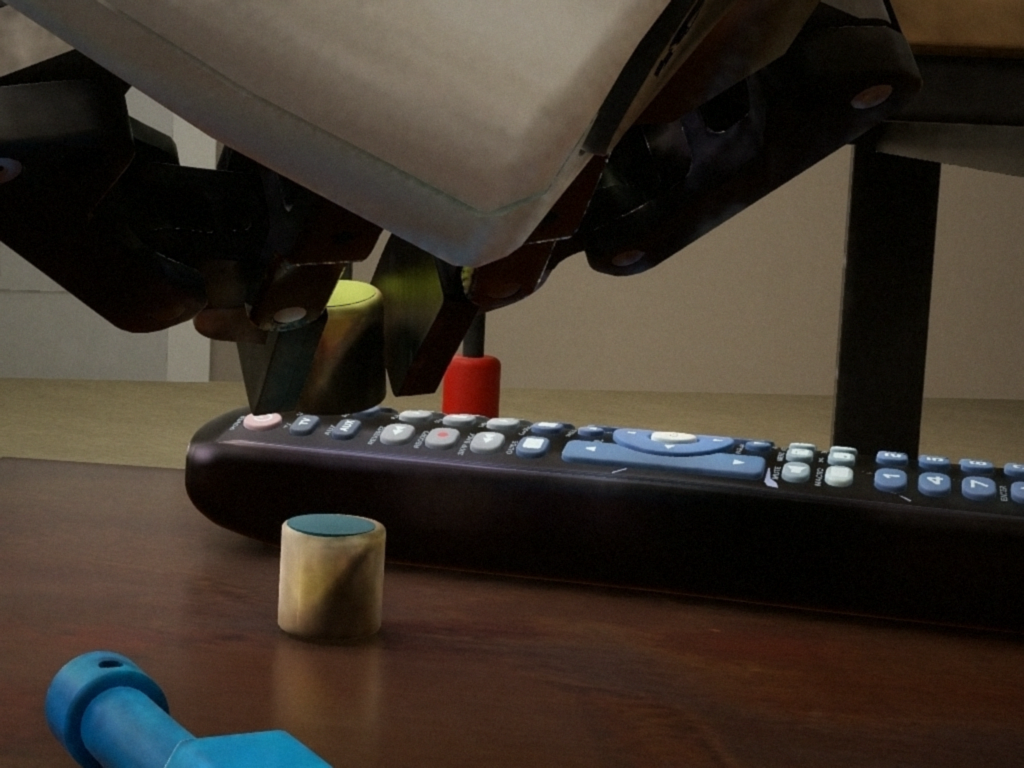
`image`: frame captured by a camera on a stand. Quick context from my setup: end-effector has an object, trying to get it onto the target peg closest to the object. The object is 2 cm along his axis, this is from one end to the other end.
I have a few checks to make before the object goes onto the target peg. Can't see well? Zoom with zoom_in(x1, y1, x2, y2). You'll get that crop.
zoom_in(180, 180, 550, 550)
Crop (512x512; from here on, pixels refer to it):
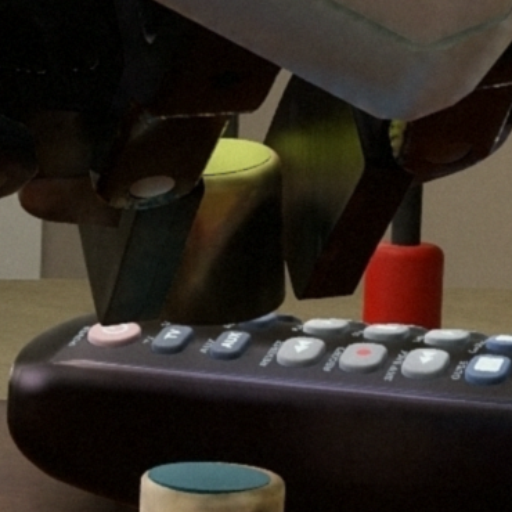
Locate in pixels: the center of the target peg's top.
(213, 473)
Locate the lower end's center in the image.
(212, 303)
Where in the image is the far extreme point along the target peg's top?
(214, 459)
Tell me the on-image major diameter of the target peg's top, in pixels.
143 px
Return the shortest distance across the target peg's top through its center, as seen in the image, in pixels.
31 px
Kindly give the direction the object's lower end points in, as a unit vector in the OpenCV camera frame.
[0.01, 0.94, 0.33]
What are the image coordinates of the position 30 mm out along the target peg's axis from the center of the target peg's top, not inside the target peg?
(225, 238)
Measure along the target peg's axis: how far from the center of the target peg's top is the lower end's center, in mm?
21.4 mm
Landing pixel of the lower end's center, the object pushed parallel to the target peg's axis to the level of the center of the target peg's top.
(204, 469)
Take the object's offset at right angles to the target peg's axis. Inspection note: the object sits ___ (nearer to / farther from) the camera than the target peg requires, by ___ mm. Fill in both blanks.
Farther from, 2.2 mm
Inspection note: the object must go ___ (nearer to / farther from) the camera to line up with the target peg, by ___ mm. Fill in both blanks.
Nearer to, 2.2 mm
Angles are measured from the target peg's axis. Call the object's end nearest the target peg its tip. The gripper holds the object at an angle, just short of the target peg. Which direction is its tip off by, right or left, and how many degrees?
Right, 4.8 degrees
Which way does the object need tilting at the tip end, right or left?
Left
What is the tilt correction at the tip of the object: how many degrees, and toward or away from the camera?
11.3° toward the camera
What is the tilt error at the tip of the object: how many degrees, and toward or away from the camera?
11.3° away from the camera
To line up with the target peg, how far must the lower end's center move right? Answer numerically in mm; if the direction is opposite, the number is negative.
1.2
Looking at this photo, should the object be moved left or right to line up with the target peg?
It should be moved right.
